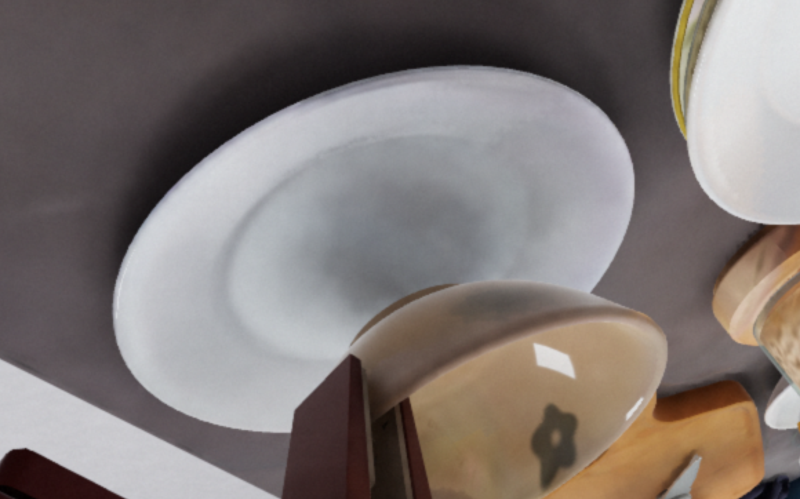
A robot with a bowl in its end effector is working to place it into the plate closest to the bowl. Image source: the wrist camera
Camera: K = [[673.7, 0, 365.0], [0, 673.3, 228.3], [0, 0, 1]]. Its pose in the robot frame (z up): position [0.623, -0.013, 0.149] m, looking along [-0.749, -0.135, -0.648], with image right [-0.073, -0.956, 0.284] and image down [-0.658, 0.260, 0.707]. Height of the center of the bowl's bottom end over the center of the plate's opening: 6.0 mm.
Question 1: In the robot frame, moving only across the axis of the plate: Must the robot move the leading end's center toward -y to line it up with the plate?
No

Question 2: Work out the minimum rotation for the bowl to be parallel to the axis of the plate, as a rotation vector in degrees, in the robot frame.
[-6, -2, 0]

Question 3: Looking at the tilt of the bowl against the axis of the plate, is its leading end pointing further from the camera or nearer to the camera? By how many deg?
Further, 0.8 deg

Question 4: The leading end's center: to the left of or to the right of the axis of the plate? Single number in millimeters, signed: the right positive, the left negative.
2.8

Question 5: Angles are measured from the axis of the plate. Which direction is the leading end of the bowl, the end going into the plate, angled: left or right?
left

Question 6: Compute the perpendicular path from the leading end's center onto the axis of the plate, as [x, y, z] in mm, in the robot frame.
[23.4, 7.2, 0.0]

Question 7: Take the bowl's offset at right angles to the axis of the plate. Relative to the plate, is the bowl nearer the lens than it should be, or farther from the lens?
Farther

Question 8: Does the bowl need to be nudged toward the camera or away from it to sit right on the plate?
Toward it

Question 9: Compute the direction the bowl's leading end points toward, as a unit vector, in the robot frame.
[-0.03, 0.10, -0.99]

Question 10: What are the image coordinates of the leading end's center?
(419, 341)

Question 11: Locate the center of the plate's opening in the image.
(392, 295)

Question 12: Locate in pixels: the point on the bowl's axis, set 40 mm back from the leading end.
(473, 436)

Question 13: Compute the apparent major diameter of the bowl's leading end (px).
163 px

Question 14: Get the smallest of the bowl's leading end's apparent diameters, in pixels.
85 px

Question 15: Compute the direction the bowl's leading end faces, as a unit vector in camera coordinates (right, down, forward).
[-0.38, -0.65, 0.66]

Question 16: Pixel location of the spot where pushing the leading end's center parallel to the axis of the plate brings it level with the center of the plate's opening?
(413, 327)

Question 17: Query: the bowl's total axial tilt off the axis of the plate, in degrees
6.3 deg
